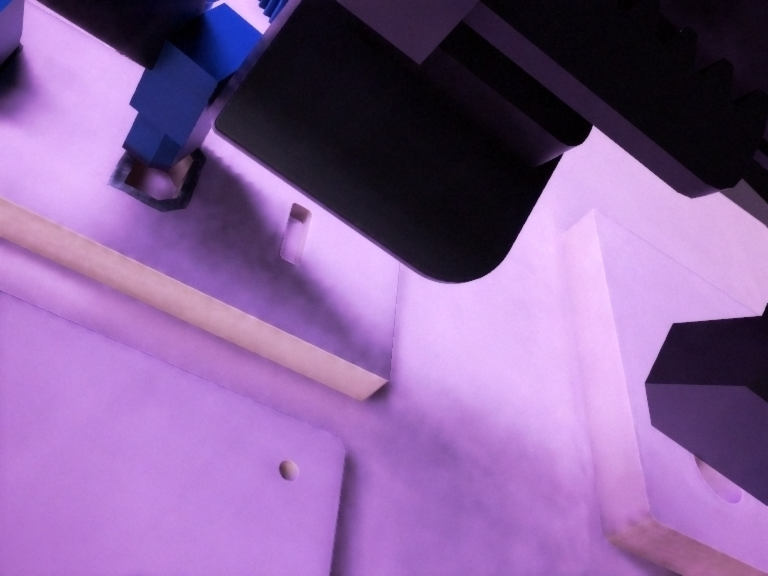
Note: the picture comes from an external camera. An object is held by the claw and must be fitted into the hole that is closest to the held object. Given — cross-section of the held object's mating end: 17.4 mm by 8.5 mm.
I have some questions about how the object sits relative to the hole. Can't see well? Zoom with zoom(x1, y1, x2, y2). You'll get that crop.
zoom(40, 30, 270, 260)
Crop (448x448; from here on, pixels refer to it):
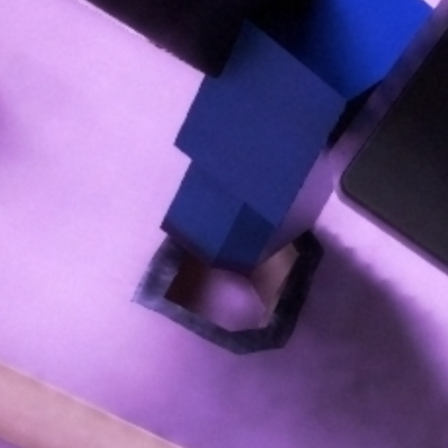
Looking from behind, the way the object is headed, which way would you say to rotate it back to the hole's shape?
Counterclockwise.
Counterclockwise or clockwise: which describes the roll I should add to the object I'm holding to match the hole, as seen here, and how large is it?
Counterclockwise, 17°.
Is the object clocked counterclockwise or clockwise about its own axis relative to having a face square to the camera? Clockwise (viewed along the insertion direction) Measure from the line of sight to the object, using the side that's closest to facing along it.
clockwise
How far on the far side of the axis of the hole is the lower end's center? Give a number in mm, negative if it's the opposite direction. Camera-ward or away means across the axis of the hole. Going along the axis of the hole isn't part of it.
3
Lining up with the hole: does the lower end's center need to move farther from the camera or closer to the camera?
closer
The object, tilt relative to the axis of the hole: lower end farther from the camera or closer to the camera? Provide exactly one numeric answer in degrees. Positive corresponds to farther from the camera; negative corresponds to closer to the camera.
0
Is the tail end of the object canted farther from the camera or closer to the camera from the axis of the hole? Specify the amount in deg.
0 deg
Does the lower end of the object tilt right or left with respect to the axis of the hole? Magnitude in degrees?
1 deg right
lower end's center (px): (247, 220)
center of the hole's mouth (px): (240, 263)
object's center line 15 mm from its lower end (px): (307, 107)
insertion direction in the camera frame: [-0.55, 0.55, 0.62]
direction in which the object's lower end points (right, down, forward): [-0.55, 0.56, 0.62]
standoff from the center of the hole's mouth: 3 mm
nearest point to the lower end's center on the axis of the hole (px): (250, 245)
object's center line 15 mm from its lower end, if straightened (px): (308, 109)
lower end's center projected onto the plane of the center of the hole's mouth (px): (237, 238)
